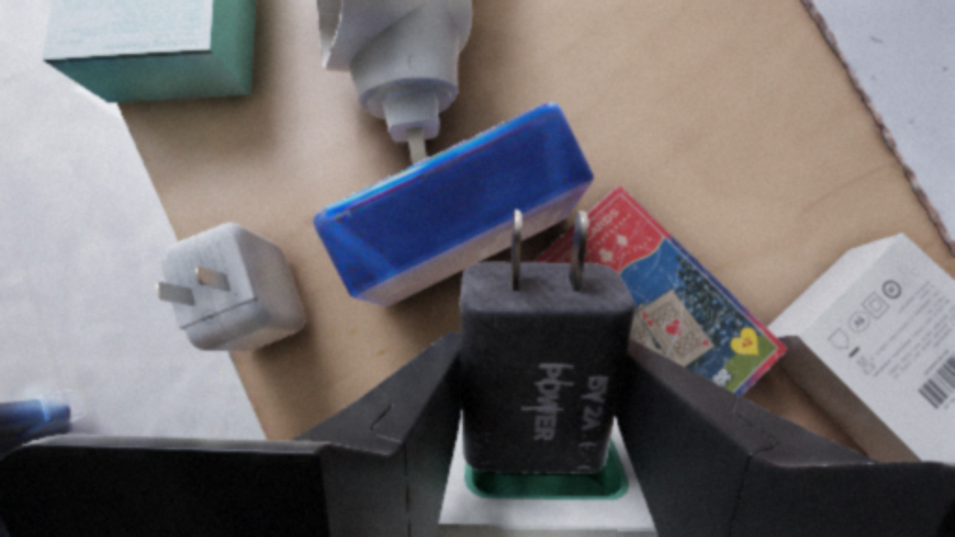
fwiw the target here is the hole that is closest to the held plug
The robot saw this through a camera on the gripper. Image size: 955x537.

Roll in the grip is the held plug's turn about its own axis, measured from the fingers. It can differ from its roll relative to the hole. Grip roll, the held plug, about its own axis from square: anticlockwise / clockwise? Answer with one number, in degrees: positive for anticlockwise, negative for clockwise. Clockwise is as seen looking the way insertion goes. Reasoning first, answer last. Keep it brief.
Across its leading end, its midline runs from (463,437) to (600,440)
Square in the fingers, that would run from (463,436) to (600,440)
So it's rolled about 1° anticlockwise
=> 1
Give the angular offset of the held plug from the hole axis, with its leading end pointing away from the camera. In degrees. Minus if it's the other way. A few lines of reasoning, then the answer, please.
Leading end at (531,438)
50 mm back along its center line: (545,264)
If it were straight, that would be at (537,252)
The difference has a component of 9.6 px nearer to the camera
At about 1.36 px/mm, that's 9.6 / 1.36 = 7.1 mm
Its back end leans asin(7.1 / 50) = 8° that way, so its leading end points further from the camera
=> 8
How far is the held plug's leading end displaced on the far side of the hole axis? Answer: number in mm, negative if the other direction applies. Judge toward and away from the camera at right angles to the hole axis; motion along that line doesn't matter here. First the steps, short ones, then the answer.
Leading end at (531,438), hole at (542,459)
Gap along the axis ≈ 5.3 mm
Pushed straight in, it lands at (531,455)
Its miss has a component of 2.6 px further from the camera
Scale that way ≈ 2.73 px/mm
Offset = 2.6 / 2.73 = 1.0 mm
=> 1.0
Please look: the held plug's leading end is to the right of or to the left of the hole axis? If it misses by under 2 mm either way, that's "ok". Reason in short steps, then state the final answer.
Leading end at (531,438), hole at (542,459)
Gap along the axis ≈ 5.3 mm
Pushed straight in, it lands at (531,455)
Its miss has a component of 11.9 px to the left
Scale that way ≈ 3.89 px/mm
Offset = 11.9 / 3.89 = 3.1 mm
=> Left
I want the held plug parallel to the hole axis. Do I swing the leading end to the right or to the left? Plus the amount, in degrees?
Right, 2°
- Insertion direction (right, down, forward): [0.01, 0.95, 0.31]
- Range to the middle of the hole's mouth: 12.6 cm
